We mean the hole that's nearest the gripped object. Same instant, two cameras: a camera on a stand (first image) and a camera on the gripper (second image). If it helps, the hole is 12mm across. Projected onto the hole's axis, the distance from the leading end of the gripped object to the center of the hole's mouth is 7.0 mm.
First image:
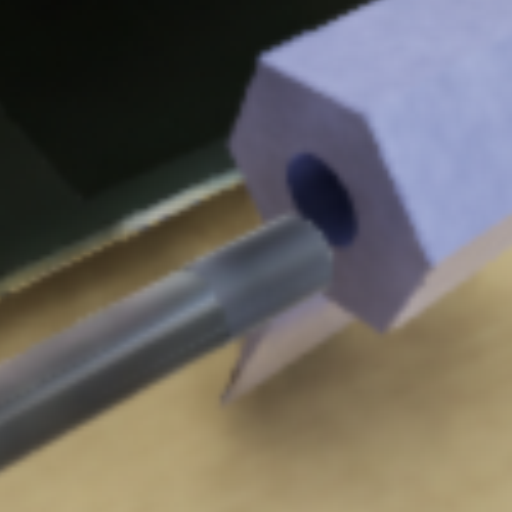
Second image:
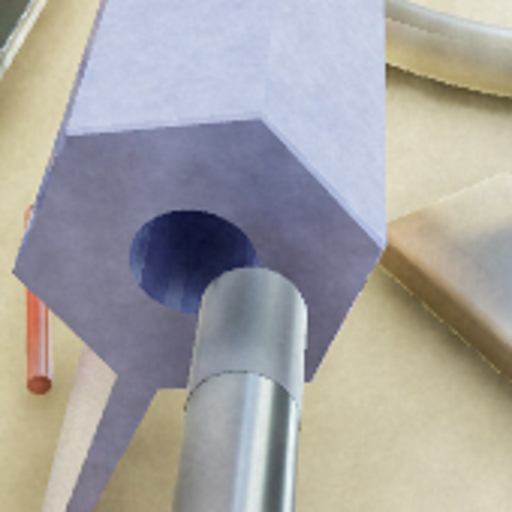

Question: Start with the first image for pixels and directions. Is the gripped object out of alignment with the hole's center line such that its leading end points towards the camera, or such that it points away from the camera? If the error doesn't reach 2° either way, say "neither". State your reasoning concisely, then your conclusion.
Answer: If it were straight, the gripped object would be seen about 62° from end-on
It's seen about 57° from end-on
Its back end leans 62 - 57 = 5° towards the camera, so its leading end points away from the camera
So: away
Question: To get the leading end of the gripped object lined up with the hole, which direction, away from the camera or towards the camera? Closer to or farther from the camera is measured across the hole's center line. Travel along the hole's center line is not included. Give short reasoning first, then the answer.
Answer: The first image: leading end at (310, 249), hole at (321, 200)
The second image: leading end at (253, 305), hole at (193, 262)
Let g be the gap along the axis, d the offset away from the first image's camera, and s the offset downward in the first image
s ≈ 4.0 mm
In the first image it looks 3.6 mm out along the axis: 0.87 g + 0.5 d - 0.01 s = 3.6
In the second image it looks 5.8 mm across the axis (right is positive): -0.49 d + 0.87 s = 5.8
Solving: g = 6.9 mm, d = -4.7 mm
So: away
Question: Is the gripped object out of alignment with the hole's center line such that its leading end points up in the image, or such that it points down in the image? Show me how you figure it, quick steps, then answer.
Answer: Leading end at (310, 249)
30 mm back along its center line: (80, 374)
If it were straight, that would be at (81, 392)
The difference has a component of 16.2 px up in the image
At about 10.47 px/mm, that's 16.2 / 10.47 = 1.5 mm
Its back end leans asin(1.5 / 30) = 3° that way, so its leading end points down in the image
So: down
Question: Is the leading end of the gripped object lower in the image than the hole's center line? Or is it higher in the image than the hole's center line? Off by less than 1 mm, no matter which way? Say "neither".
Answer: lower
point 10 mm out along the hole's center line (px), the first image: (253, 241)
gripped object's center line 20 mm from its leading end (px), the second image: (237, 459)
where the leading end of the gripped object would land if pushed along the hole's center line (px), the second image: (259, 254)
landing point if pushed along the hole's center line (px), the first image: (358, 220)
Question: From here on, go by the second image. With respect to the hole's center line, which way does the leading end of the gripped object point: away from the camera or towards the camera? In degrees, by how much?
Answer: away, 6°
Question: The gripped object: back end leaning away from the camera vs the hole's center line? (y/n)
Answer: no
